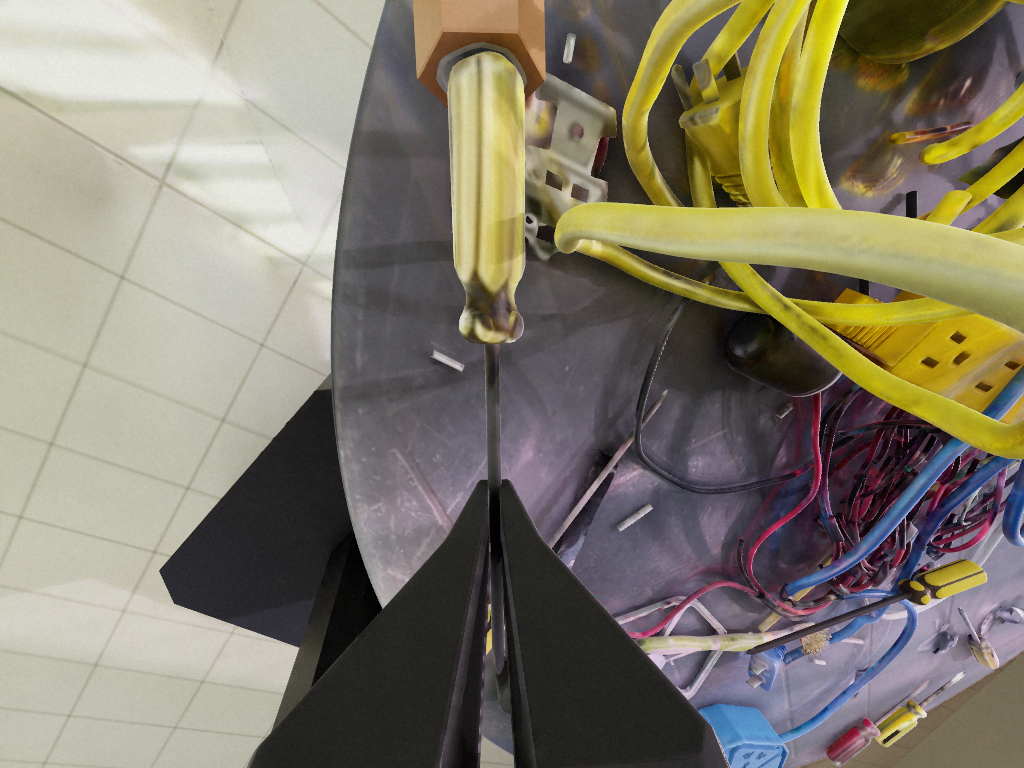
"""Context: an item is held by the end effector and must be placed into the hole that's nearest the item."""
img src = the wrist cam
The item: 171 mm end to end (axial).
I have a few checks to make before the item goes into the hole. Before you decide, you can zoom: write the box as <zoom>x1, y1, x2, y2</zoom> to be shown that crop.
<zoom>290, 0, 720, 430</zoom>
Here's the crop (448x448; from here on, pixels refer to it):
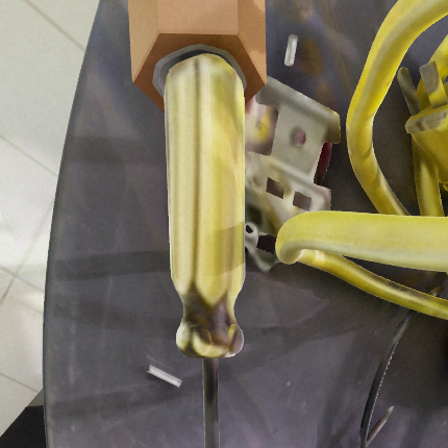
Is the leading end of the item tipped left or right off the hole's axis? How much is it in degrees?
right, 1 deg
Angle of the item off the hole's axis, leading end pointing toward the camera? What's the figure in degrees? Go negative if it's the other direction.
+4
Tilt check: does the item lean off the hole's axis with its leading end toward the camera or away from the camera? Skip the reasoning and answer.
toward
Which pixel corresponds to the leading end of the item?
(203, 68)
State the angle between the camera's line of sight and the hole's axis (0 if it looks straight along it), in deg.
55 deg
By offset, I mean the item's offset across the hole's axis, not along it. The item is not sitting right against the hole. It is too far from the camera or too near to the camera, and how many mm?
Too near to the camera, by 5.0 mm.
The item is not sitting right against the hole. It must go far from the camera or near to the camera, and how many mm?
Far from the camera, by 5.0 mm.
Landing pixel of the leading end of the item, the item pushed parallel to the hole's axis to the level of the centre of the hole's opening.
(203, 67)
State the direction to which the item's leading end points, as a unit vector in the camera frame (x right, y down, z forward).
[-0.01, -0.98, -0.18]
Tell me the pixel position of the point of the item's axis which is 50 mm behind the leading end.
(208, 296)
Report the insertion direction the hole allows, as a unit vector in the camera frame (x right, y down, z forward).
[-0.03, -0.99, -0.10]
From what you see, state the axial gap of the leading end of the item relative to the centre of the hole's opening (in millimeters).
0.2 mm
